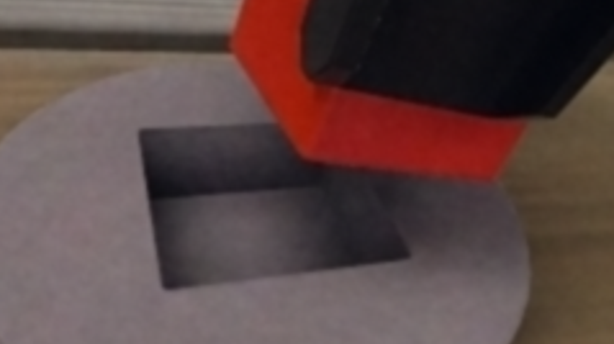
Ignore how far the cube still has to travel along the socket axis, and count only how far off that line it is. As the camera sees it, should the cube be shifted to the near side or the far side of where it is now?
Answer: the near side

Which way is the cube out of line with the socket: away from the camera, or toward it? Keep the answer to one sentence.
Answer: It is out of line away from the camera.

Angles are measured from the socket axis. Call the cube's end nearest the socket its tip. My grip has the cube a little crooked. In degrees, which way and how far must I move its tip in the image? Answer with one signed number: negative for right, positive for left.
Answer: -11°

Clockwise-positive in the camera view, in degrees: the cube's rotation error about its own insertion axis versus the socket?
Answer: -4°

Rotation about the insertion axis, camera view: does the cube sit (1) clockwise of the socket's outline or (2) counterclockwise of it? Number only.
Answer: 2

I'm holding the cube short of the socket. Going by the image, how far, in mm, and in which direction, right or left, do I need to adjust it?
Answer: 10 mm, left

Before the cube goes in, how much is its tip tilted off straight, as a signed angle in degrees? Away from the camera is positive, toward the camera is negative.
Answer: -10°

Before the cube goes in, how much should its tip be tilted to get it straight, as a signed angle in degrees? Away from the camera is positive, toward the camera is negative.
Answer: +10°
